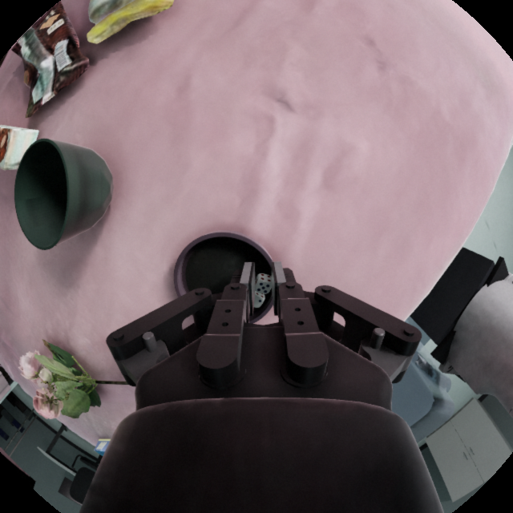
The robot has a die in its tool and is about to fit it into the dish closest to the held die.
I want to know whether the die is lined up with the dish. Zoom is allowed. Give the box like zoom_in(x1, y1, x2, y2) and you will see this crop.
zoom_in(120, 140, 380, 400)
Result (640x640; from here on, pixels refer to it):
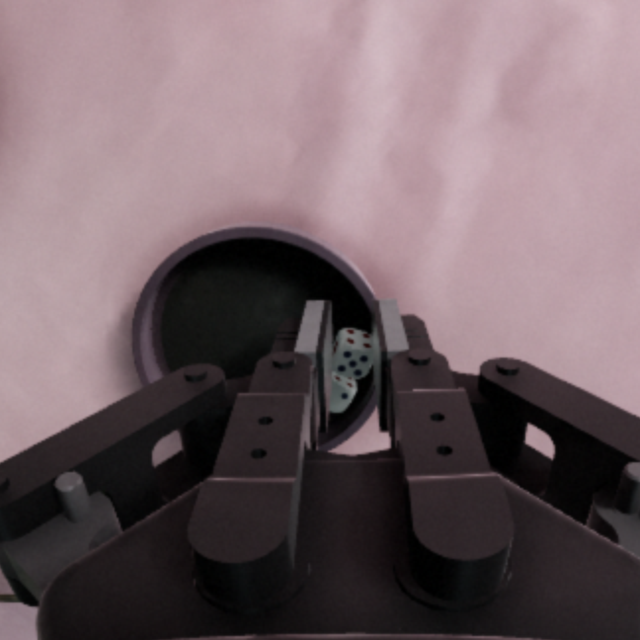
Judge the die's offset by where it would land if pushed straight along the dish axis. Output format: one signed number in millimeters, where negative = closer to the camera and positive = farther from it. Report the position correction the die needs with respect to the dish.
12
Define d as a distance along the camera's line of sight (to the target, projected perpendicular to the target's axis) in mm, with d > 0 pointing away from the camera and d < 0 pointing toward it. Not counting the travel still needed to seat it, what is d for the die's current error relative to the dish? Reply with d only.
-12
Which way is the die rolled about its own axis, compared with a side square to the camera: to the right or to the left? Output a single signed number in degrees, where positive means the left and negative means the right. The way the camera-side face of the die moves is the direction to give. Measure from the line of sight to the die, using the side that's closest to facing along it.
-19.1
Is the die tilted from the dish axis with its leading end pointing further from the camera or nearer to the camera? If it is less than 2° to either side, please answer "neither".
Nearer
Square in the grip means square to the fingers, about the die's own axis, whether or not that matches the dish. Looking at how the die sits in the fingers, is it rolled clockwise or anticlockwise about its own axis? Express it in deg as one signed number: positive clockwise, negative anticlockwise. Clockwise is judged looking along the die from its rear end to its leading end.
19.9
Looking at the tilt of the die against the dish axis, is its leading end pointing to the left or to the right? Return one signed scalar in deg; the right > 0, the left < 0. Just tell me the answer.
-1.3
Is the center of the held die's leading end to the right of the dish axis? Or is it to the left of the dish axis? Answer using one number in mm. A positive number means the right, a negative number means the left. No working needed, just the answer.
28
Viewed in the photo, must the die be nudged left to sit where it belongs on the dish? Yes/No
Yes
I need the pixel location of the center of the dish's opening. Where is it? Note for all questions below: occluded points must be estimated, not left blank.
(256, 358)
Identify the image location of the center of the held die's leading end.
(352, 343)
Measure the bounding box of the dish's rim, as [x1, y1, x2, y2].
[141, 238, 378, 457]
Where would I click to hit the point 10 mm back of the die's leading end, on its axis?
(352, 362)
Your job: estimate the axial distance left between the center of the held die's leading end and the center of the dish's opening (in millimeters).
4 mm
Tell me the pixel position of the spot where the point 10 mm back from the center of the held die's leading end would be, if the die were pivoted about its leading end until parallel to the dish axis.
(352, 357)
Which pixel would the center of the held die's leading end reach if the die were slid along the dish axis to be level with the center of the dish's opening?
(352, 338)
